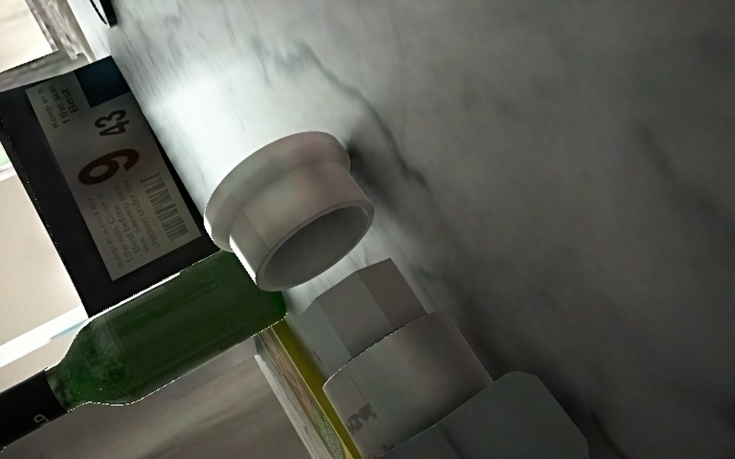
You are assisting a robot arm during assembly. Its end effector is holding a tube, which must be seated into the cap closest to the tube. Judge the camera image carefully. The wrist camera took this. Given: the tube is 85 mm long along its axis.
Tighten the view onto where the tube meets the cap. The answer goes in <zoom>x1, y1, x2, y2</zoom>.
<zoom>190, 90, 520, 420</zoom>
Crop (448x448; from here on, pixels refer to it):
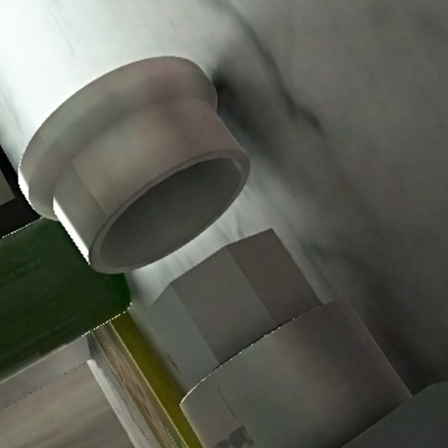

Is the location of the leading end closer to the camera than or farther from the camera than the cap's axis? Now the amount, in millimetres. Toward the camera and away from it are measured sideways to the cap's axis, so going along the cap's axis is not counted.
3.0 mm farther

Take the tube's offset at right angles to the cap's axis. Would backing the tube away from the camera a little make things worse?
Yes

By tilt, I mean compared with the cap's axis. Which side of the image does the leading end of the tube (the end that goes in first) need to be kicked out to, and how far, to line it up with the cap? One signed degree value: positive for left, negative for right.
3.1°

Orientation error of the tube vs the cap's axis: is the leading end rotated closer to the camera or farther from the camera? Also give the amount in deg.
3.5° closer

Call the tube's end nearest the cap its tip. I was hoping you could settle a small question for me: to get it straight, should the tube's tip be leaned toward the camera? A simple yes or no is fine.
No

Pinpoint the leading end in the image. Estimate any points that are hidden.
[215, 274]

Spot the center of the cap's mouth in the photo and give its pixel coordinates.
[172, 214]

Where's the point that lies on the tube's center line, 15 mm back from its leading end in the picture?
[268, 359]

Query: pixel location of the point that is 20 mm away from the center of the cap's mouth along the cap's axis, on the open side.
[247, 320]

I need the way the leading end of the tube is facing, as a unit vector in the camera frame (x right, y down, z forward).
[-0.53, -0.80, 0.30]

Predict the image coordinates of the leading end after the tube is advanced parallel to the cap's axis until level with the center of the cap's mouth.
[177, 220]

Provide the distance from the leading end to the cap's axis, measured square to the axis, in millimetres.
3.0
